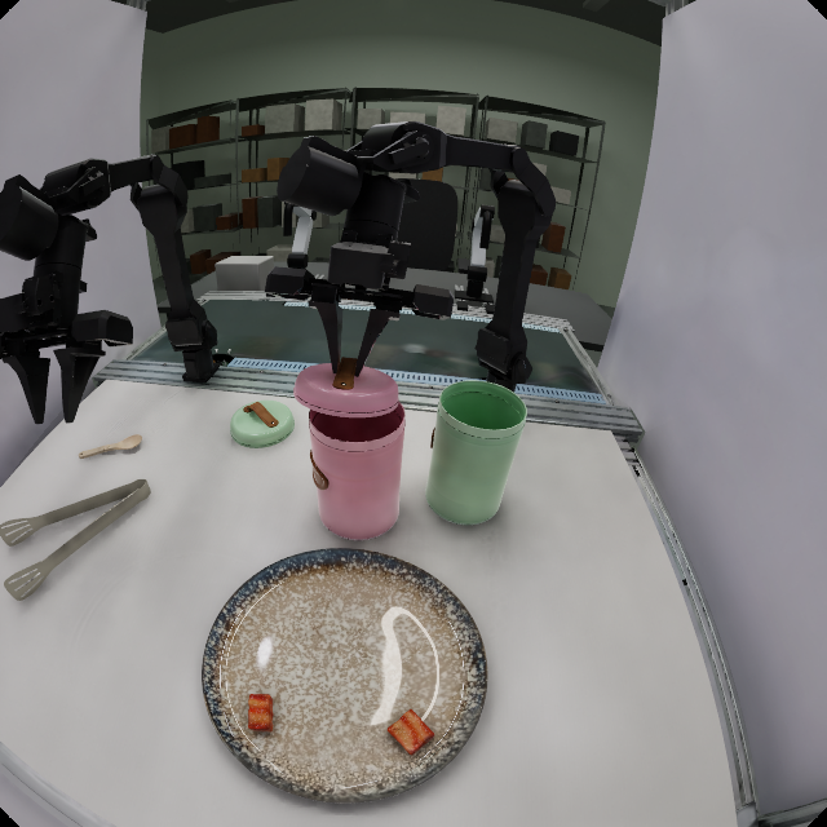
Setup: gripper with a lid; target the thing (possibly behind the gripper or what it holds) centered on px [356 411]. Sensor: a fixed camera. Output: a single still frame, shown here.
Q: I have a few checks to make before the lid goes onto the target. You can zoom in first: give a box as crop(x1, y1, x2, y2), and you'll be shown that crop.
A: crop(260, 310, 450, 500)
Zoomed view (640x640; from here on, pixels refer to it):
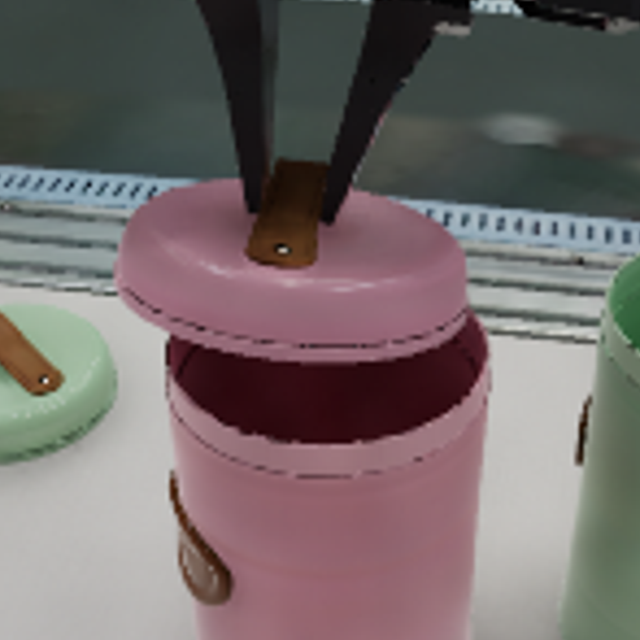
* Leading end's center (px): (291, 289)
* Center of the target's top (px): (327, 342)
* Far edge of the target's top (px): (324, 256)
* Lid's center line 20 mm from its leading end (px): (297, 229)
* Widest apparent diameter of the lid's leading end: 353 px
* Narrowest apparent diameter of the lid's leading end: 128 px
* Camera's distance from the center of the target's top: 42.2 cm
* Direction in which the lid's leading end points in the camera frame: [-0.16, 0.91, 0.37]
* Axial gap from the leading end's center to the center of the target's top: 14.7 mm
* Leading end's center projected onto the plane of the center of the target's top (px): (291, 328)
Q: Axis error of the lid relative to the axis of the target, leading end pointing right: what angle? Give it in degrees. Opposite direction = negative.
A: -6.6
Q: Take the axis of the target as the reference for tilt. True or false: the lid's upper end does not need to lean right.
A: true
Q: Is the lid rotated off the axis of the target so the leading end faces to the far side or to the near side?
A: Near side
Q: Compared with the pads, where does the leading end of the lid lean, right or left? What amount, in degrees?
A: Right, 0.4°
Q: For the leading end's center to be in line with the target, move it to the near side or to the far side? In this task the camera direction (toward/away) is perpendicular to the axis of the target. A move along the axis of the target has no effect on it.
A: Near side
